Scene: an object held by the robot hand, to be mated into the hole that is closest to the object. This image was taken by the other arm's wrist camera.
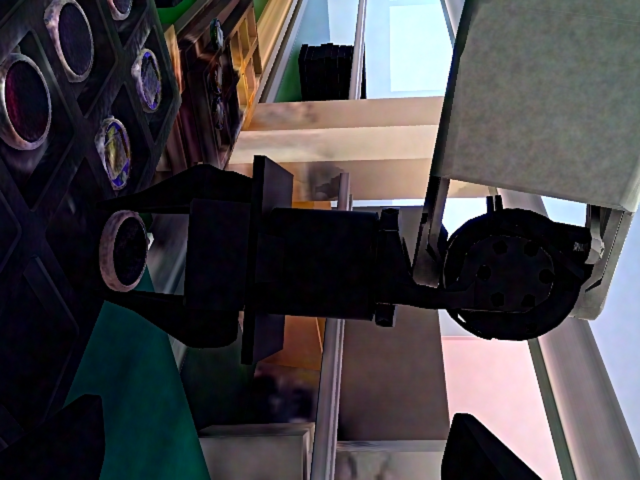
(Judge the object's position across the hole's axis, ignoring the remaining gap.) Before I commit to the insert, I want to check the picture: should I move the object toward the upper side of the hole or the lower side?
Move it toward the upper side in the picture.
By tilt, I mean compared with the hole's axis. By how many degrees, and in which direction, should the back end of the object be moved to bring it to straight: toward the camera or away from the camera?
5°, away from the camera
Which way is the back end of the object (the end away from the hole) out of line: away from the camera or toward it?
Toward it
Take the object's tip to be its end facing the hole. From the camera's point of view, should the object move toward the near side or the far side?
Toward the near side.
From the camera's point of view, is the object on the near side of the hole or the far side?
The far side.
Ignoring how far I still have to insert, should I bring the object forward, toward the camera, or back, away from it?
I should bring it forward.
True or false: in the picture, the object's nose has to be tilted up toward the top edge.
False
